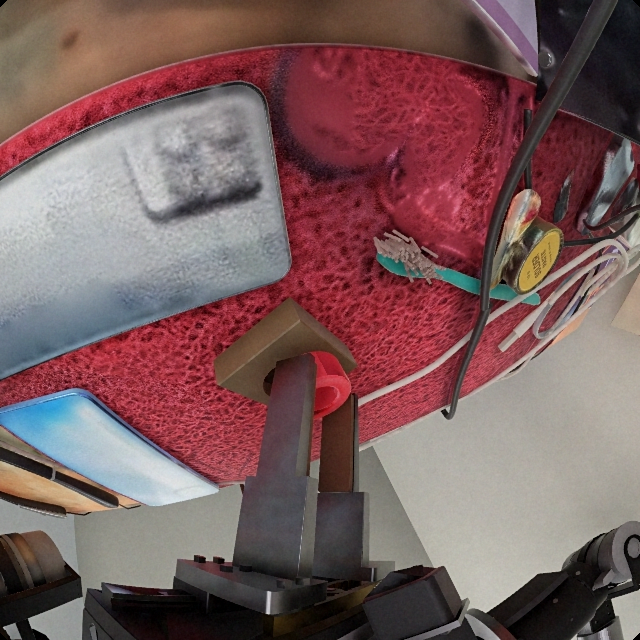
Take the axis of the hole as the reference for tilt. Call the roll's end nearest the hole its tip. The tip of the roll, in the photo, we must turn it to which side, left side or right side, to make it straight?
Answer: right
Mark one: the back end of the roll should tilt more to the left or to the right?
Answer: left
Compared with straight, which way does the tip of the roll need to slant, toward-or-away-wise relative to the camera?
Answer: Toward the camera
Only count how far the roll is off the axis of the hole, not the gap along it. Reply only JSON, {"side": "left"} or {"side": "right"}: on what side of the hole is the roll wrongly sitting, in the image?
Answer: {"side": "right"}
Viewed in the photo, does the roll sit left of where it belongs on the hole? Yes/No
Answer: No
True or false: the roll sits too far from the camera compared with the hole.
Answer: False
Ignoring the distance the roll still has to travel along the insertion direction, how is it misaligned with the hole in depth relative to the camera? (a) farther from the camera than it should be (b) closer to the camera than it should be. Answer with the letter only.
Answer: b
